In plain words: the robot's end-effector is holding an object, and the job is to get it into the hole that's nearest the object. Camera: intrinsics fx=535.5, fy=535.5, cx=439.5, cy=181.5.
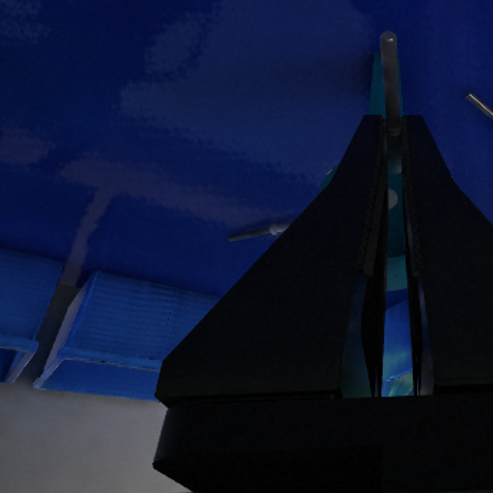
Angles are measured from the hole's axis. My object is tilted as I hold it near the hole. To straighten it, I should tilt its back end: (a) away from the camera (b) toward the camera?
a

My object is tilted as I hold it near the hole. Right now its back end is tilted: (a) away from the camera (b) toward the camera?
b

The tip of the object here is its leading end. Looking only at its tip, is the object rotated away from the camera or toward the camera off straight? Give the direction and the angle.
Away from the camera, 4°

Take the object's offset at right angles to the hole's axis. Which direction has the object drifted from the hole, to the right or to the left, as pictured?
It has drifted to the right.

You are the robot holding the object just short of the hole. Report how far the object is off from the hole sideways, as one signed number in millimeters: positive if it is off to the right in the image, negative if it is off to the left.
+3.5 mm

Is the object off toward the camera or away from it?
toward

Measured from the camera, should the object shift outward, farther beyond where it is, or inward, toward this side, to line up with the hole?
Outward
